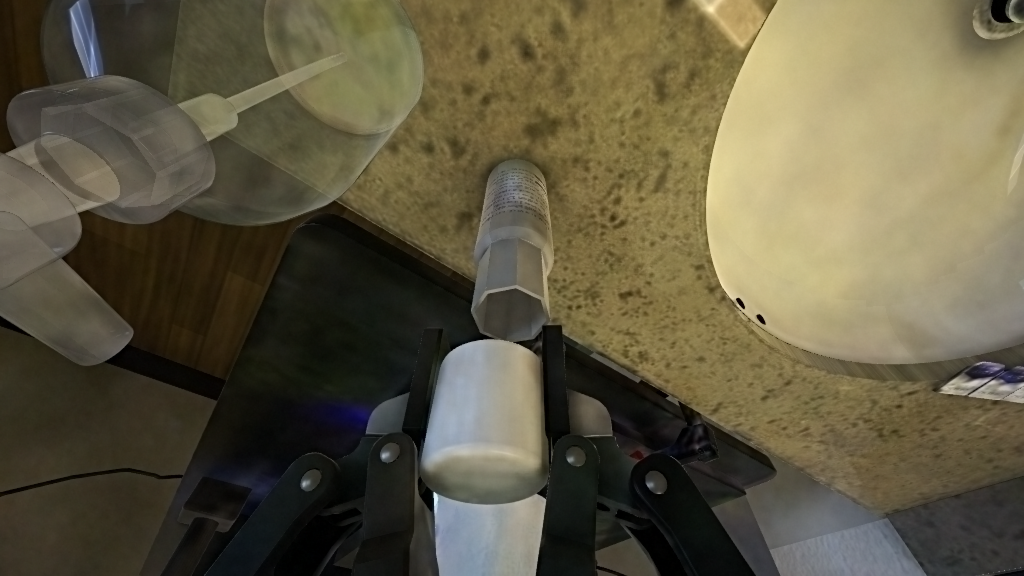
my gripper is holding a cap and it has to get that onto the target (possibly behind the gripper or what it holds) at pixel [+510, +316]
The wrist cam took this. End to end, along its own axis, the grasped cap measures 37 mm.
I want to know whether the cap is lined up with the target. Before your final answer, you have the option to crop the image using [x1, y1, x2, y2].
[350, 100, 710, 460]
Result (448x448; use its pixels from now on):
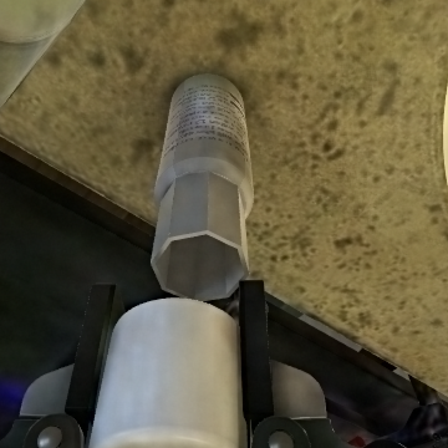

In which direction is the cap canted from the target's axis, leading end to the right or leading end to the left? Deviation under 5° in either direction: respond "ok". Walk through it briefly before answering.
Leading end at x=178, y=337
30 mm back along its center line: x=171, y=445
If it were straight, that would be at x=170, y=444
The difference has a component of 1.6 px to the right
At about 4.5 px/mm, that's 1.6 / 4.5 = 0.4 mm
Its tail end leans asin(0.4 / 30) = 1° that way, so its leading end points to the left
Answer: ok

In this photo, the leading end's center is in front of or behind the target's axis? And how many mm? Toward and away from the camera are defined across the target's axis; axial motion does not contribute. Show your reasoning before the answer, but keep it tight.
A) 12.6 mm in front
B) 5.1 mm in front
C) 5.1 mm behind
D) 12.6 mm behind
Leading end at x=178, y=337, target at x=200, y=269
Gap along the axis ≈ 22.2 mm
Pushed straight on, it lands at x=183, y=280
Its miss has a component of 12.0 px away from the viewer
Scale that way ≈ 2.37 px/mm
Offset = 12.0 / 2.37 = 5.1 mm
Answer: C

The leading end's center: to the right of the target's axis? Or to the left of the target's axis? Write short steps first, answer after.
Leading end at x=178, y=337, target at x=200, y=269
Gap along the axis ≈ 22.2 mm
Pushed straight on, it lands at x=183, y=280
Its miss has a component of 16.1 px to the left
Scale that way ≈ 3.27 px/mm
Offset = 16.1 / 3.27 = 4.9 mm
Answer: Left

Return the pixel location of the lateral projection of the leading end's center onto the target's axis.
x=197, y=326
